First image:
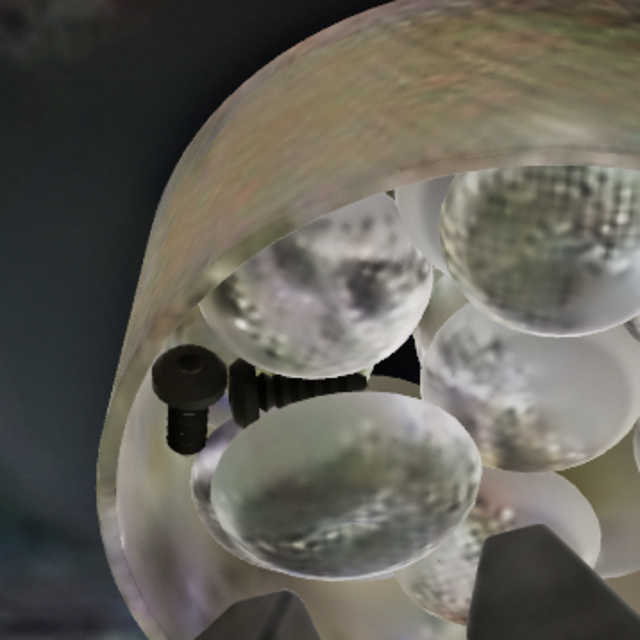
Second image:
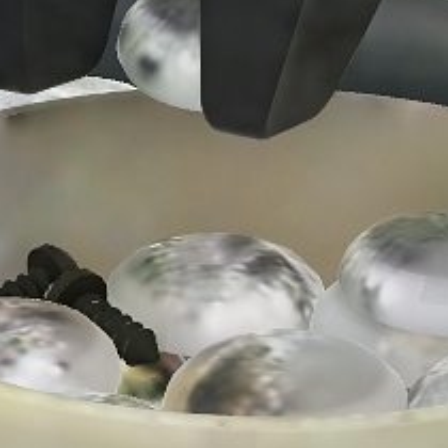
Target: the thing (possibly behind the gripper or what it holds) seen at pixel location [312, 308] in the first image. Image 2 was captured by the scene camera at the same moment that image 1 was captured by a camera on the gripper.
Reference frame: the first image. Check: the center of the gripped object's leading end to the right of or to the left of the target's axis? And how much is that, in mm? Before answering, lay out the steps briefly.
Leading end at (344, 472), target at (312, 308)
Gap along the axis ≈ 15.3 mm
Pushed straight on, it lands at (344, 316)
Its miss has a component of 32.8 px to the right
Scale that way ≈ 15.58 px/mm
Offset = 32.8 / 15.58 = 2.1 mm
Answer: 2.1 mm right
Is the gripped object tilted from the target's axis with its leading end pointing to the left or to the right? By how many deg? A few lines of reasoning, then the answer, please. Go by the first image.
Leading end at (344, 472)
10 mm back along its center line: (365, 619)
If it were straight, that would be at (344, 594)
The difference has a component of 21.5 px to the right
At about 18.39 px/mm, that's 21.5 / 18.39 = 1.2 mm
Its rear end leans asin(1.2 / 10) = 7° that way, so its leading end points to the left
Answer: 7° left
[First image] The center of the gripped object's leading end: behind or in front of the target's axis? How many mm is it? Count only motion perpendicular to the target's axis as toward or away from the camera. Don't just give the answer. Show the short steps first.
The first image: leading end at (344, 472), target at (312, 308)
The second image: leading end at (236, 50), target at (216, 253)
Let g be the gap along the axis, d the offset away from the first image's camera, and s the offset to the right in the first image
s ≈ 2.1 mm
In the first image it looks 9.5 mm out along the axis: 0.59 g + 0.81 d - 0.01 s = 9.5
In the second image it looks 13.5 mm out along the axis: 0.93 g - 0.26 d - 0.27 s = 13.5
Solving: g = 15.3 mm, d = 0.6 mm
Answer: 0.6 mm behind
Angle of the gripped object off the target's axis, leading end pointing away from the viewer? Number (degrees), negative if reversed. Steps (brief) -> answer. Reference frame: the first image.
If it were straight, the gripped object would be seen about 41° from end-on
It's seen about 55° from end-on
Its rear end leans 55 - 41 = 14° away from the viewer, so its leading end points toward the viewer
Answer: -14
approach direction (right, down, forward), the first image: [0.02, -0.65, 0.76]
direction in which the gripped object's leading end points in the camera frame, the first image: [-0.10, -0.80, 0.59]
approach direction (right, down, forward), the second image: [-0.04, 0.94, 0.35]
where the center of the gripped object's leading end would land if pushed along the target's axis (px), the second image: (231, 264)
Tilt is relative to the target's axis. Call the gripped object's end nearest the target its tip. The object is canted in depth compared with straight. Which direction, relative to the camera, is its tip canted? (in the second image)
Away from the camera
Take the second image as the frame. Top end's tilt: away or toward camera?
toward
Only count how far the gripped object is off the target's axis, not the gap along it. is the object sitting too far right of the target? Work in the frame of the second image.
yes
